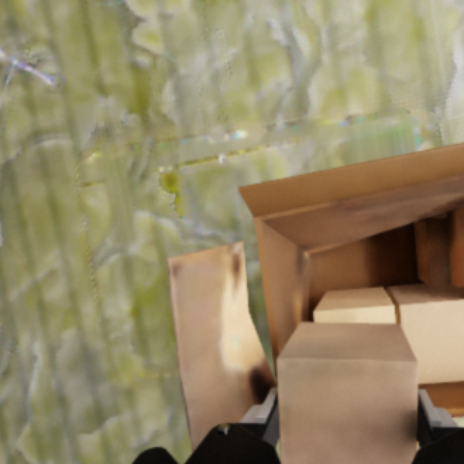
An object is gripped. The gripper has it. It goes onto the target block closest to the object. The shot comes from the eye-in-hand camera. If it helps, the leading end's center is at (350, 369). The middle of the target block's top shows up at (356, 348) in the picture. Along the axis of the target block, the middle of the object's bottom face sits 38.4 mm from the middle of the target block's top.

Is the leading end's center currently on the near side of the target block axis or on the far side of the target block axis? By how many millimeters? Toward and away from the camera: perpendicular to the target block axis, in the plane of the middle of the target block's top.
1 mm to the far side

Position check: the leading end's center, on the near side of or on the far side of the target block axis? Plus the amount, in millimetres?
1 mm to the far side

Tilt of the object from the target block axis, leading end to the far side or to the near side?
Near side

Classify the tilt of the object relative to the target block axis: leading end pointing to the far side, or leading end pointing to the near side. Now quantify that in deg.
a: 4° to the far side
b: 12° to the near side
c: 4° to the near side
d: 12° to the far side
c

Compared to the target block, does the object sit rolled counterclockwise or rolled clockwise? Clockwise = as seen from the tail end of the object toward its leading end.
Clockwise

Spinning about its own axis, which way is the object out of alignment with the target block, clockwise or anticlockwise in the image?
It's out clockwise.

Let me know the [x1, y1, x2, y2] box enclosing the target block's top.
[312, 305, 400, 390]

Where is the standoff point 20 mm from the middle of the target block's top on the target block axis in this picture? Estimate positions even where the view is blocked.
(356, 358)

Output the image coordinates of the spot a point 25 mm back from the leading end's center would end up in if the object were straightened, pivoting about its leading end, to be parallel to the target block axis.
(349, 387)

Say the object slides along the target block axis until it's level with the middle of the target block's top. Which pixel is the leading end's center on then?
(351, 349)
